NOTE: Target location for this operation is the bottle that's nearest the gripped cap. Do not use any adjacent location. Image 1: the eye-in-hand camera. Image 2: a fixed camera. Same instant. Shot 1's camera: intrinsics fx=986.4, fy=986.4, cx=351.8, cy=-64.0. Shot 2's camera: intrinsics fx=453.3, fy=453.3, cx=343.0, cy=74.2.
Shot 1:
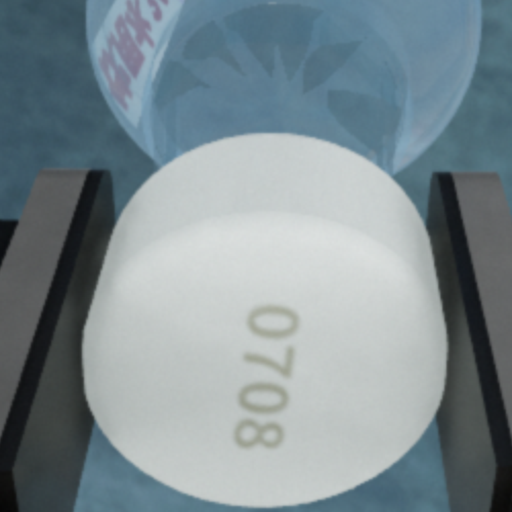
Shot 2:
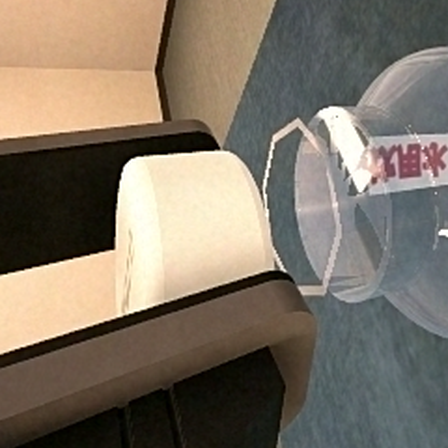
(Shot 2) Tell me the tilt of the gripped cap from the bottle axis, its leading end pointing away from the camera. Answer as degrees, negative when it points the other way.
0

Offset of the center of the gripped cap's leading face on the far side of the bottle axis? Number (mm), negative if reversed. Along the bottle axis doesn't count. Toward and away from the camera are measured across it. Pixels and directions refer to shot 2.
5.8

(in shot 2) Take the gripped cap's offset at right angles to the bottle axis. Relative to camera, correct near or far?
Near

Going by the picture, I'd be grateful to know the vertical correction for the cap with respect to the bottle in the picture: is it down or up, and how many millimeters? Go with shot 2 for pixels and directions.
Up, 6.7 mm

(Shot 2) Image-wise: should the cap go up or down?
Up

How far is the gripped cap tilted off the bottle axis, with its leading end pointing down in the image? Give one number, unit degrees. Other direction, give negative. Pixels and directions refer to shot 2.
-1

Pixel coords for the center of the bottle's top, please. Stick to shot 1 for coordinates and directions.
(275, 151)

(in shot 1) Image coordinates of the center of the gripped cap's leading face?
(271, 265)

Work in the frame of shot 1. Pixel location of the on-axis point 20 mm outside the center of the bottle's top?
(265, 262)

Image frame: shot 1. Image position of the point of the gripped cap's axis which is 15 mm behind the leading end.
(266, 367)

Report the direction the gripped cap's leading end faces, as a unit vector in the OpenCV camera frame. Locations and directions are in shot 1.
[-0.04, -0.35, 0.94]

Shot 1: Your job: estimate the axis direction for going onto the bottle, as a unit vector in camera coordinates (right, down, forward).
[-0.03, -0.34, 0.94]

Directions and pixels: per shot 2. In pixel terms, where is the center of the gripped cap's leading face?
(235, 258)

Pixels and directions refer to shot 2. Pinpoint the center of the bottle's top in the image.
(295, 206)

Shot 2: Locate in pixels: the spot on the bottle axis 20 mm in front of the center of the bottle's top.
(174, 223)

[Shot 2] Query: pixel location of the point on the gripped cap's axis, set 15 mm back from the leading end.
(138, 278)

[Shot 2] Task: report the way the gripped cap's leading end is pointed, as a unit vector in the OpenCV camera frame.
[0.84, 0.01, 0.54]

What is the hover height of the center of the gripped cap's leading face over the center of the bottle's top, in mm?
9.4 mm

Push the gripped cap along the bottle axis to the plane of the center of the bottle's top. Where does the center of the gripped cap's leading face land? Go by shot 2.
(286, 248)

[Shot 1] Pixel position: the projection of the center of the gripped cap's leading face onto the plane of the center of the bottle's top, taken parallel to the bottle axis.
(275, 215)

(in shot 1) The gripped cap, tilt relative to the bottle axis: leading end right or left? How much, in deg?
left, 1°
